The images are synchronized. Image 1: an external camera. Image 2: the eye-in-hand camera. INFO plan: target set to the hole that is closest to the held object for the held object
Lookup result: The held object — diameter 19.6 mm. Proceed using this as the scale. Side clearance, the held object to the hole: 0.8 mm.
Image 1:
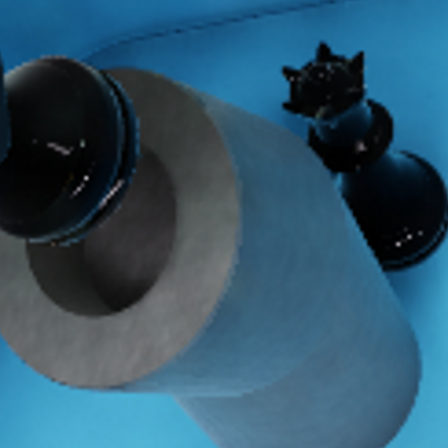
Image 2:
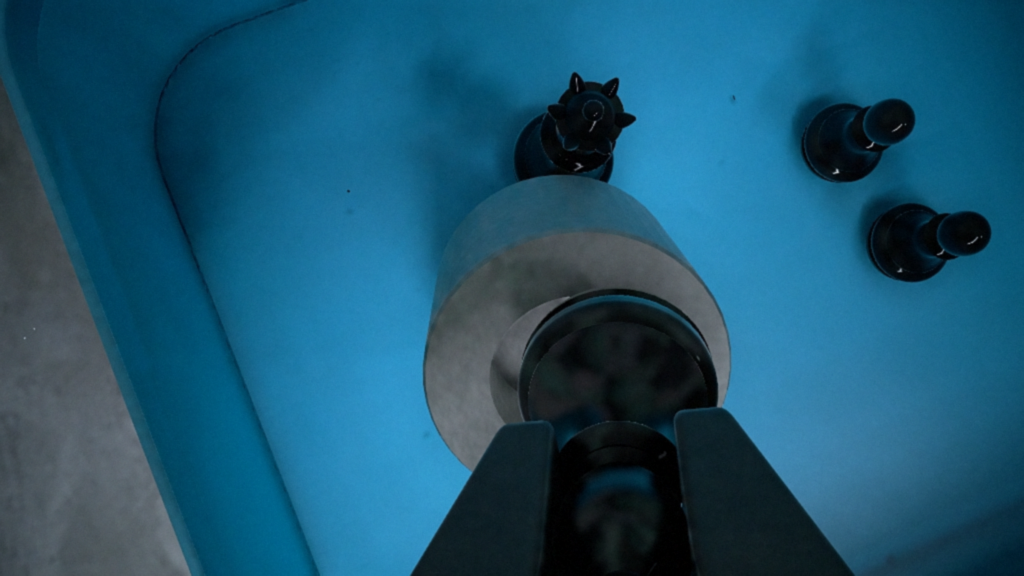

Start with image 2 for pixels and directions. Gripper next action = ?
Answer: Tilt the held object's tail end 7° to the right and 3° away from the viewer, pivoting on its leading end. Shift the held object 4.2 mm to the left and 5.4 mm away from the viewer. Then push it straight in.

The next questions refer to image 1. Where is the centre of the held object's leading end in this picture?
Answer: [73, 156]

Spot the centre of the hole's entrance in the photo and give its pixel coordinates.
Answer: [98, 223]

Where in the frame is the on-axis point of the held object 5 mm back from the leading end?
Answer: [40, 146]

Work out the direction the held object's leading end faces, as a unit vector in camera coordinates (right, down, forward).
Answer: [0.65, 0.25, 0.72]

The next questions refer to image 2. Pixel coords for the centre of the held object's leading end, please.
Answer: [615, 370]

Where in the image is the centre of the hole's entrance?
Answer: [578, 378]

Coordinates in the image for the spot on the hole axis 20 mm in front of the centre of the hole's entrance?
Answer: [601, 474]

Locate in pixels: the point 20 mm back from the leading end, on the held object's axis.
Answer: [619, 480]

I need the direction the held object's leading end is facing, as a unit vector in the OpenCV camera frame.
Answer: [0.11, -0.34, 0.93]

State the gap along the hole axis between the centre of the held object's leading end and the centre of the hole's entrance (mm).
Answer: 10.6

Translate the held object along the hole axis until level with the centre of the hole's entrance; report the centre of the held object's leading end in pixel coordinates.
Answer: [601, 329]

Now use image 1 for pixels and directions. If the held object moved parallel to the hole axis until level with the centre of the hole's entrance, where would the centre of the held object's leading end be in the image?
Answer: [128, 173]
